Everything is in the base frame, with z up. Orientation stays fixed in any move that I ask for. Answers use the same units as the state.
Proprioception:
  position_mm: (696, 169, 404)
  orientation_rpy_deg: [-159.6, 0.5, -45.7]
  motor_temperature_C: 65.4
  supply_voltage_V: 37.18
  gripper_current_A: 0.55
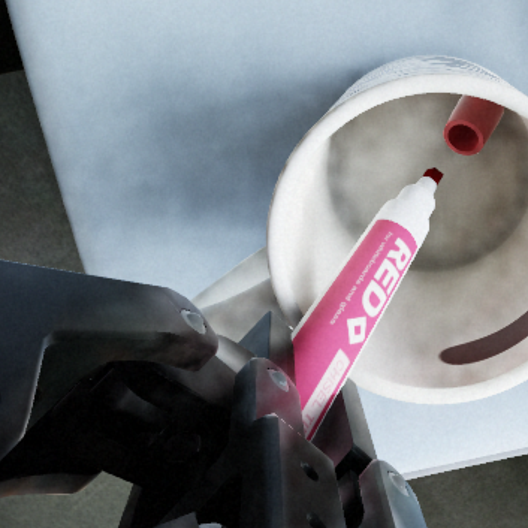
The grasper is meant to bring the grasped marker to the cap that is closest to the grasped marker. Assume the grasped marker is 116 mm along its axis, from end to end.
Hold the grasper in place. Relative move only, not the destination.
(0, 0, 0)
